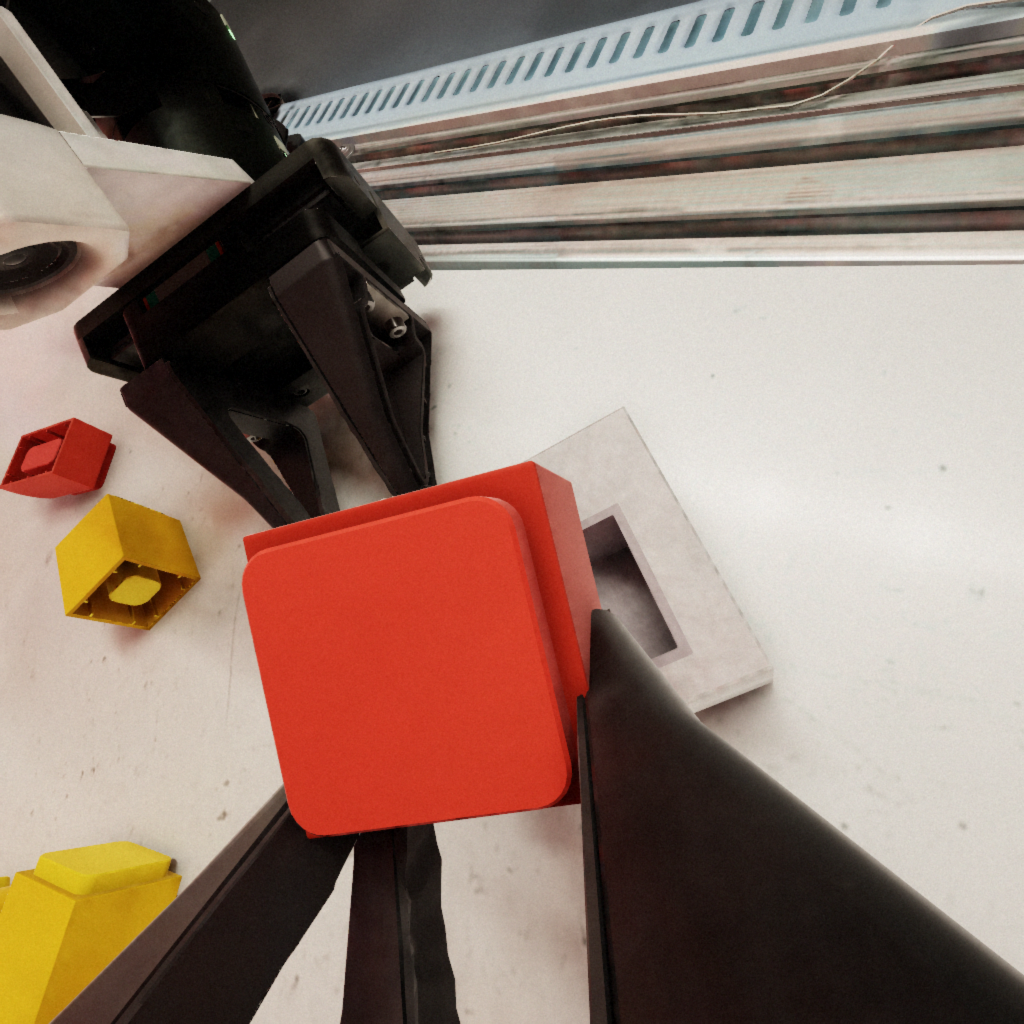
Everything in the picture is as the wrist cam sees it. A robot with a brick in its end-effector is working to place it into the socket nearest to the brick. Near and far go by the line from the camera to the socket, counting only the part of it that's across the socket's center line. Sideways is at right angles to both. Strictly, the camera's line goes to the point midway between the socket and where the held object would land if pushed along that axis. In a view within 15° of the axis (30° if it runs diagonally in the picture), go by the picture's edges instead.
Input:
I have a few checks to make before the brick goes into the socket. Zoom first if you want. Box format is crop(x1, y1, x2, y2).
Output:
crop(140, 220, 750, 830)
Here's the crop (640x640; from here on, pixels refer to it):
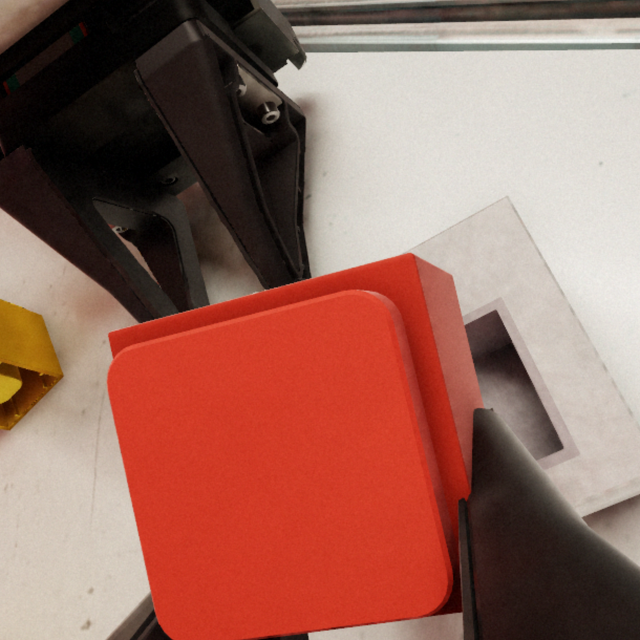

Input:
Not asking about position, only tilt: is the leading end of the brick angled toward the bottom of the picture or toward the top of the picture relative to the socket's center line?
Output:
up

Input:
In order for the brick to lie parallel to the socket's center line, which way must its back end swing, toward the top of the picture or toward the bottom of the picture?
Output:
up

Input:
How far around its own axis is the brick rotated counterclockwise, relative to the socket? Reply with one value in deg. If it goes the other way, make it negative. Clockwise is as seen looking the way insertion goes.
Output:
-13

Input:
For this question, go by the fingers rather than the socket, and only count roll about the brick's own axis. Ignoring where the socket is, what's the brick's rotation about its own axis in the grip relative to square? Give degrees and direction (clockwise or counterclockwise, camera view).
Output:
13° clockwise

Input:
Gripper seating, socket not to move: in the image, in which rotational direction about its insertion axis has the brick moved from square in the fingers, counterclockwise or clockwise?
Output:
Clockwise

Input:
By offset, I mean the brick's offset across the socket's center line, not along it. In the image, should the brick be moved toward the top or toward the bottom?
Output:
Top

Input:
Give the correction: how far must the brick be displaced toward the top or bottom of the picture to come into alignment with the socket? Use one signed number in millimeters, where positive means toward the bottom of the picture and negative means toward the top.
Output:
-5 mm

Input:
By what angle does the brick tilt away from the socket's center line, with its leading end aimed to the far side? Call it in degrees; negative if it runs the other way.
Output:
22

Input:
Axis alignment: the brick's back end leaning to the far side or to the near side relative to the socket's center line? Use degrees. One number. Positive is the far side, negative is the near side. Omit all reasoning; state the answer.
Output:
-22

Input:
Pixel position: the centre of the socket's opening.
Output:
[457, 407]

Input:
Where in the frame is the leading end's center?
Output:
[378, 394]

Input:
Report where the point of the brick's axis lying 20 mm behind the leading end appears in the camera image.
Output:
[343, 420]

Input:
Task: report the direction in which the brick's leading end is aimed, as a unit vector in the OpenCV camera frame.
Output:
[0.20, -0.01, 0.98]

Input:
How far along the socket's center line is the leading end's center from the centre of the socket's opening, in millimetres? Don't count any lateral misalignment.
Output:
34 mm

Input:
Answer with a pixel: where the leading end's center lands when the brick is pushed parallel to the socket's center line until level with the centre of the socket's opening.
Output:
[447, 430]
